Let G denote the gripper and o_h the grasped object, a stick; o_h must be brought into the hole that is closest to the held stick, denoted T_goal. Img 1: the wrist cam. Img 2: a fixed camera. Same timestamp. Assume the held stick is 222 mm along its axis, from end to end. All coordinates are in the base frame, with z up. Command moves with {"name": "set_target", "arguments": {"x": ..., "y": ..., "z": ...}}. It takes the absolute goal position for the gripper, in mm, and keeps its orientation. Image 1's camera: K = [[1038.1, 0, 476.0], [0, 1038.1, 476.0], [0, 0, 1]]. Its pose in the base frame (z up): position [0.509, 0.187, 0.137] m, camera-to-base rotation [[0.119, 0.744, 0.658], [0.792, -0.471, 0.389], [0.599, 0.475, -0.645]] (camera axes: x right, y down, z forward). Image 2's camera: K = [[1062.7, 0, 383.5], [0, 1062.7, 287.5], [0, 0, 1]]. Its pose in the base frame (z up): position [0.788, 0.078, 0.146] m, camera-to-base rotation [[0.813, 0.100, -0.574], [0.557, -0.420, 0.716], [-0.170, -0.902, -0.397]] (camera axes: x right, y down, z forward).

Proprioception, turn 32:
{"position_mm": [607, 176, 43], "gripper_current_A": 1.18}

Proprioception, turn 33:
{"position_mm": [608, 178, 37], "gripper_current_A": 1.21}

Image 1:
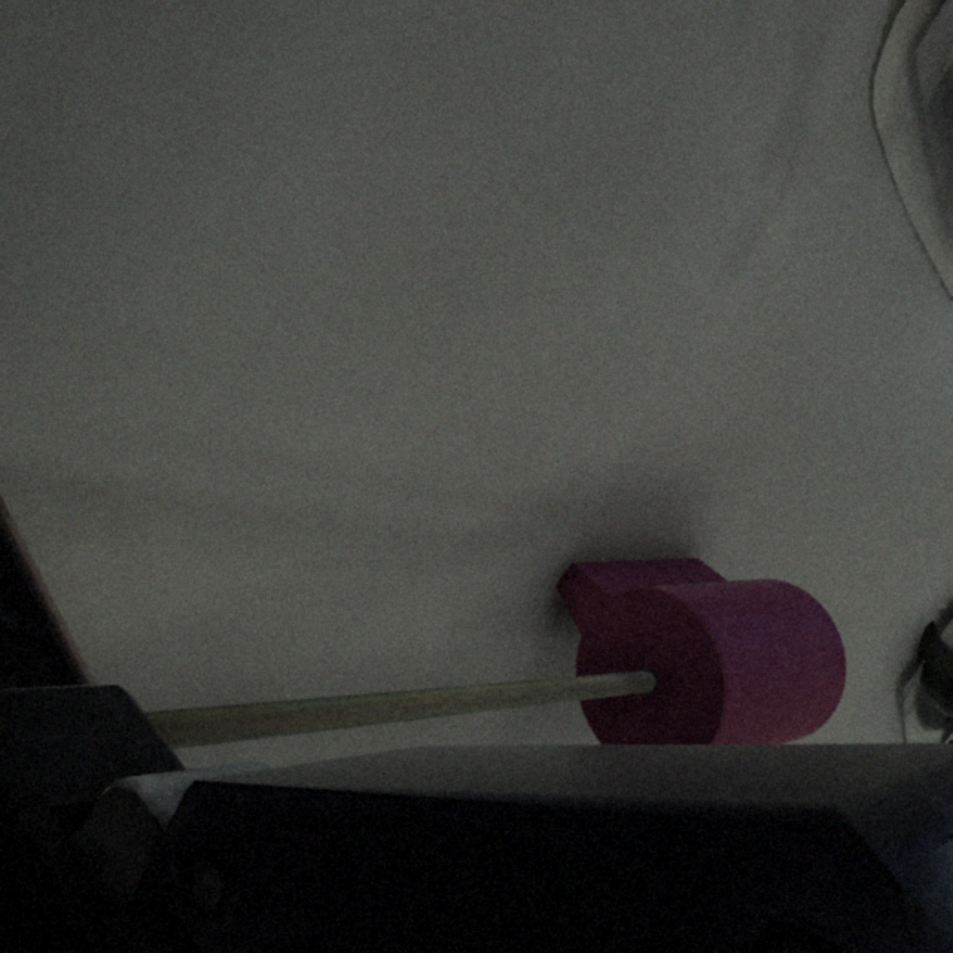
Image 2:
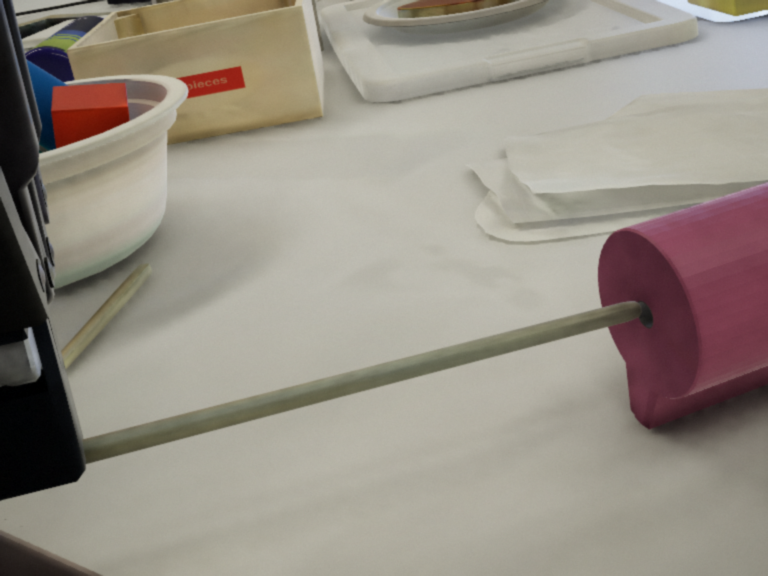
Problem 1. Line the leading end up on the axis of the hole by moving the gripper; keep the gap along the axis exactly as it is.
{"name": "set_target", "arguments": {"x": 609, "y": 177, "z": 36}}
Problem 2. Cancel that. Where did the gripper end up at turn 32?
[607, 176, 43]
